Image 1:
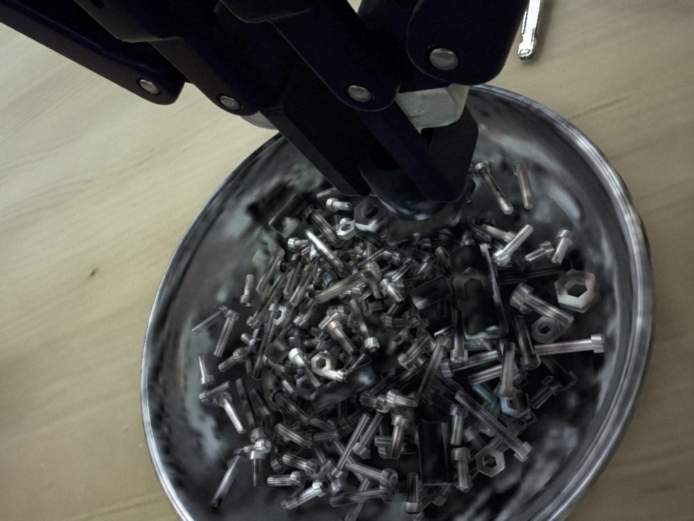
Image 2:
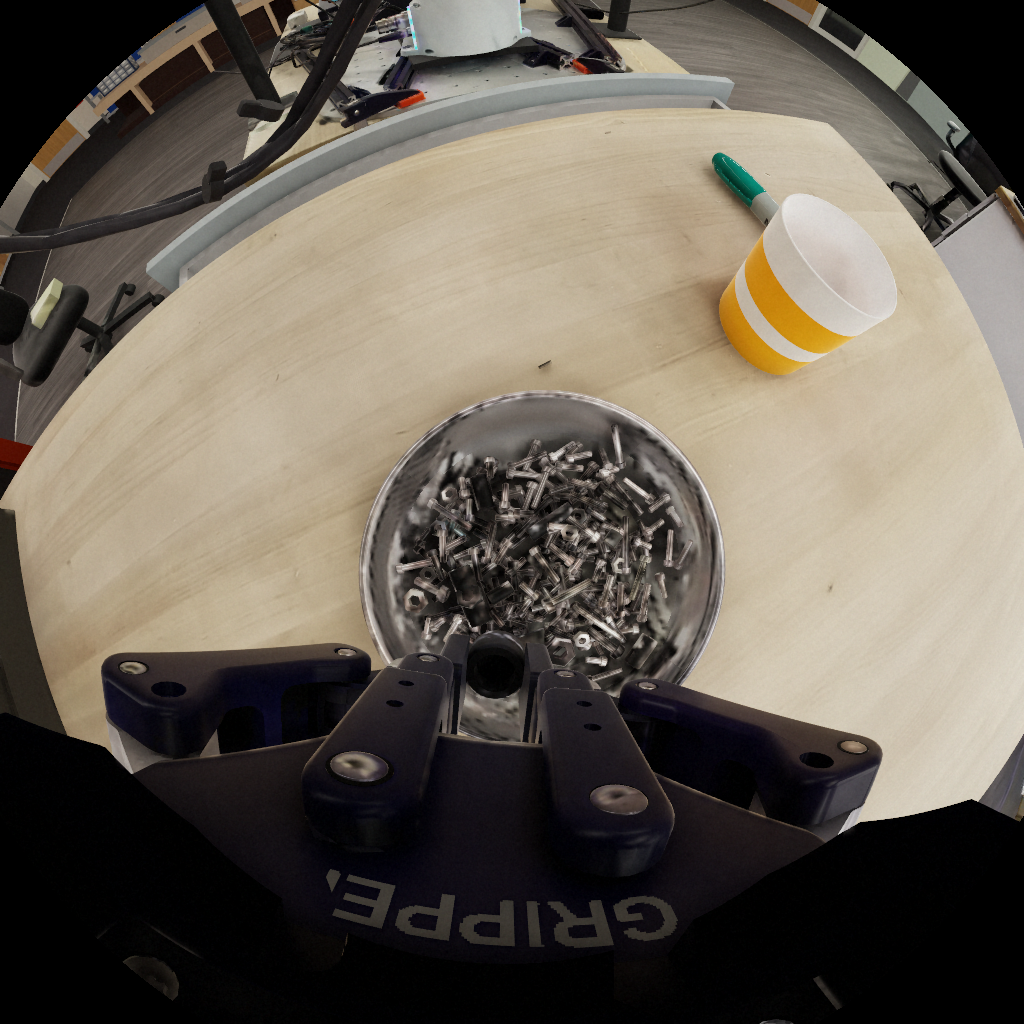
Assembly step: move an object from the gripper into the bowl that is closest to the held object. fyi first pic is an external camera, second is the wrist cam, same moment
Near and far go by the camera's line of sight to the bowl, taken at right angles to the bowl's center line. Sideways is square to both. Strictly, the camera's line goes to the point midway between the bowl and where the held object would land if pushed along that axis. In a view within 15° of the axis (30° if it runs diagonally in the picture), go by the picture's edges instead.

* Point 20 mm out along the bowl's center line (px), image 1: (305,266)
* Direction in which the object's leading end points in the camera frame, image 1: [0.44, 0.47, 0.76]
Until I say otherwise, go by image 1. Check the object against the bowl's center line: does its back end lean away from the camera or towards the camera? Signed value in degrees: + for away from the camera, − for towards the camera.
2
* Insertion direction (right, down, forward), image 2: [0.02, 0.08, 1.00]
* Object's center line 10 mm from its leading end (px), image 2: (495,666)
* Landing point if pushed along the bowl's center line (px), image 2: (498,652)
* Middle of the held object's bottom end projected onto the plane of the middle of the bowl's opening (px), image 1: (428,199)
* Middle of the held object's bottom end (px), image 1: (420,187)
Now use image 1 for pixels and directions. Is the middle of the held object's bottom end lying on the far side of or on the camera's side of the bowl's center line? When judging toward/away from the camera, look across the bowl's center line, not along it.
Far side
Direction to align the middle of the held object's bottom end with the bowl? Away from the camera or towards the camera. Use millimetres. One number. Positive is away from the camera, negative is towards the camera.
-4.4
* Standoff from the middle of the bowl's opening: 5.9 mm
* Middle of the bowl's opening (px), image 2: (547,575)
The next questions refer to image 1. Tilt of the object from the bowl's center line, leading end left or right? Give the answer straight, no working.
Left
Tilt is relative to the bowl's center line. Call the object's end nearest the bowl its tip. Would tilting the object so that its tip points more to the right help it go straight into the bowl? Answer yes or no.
yes
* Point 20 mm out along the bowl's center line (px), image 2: (551,580)
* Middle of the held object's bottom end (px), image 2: (497,656)
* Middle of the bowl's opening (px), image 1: (344,296)
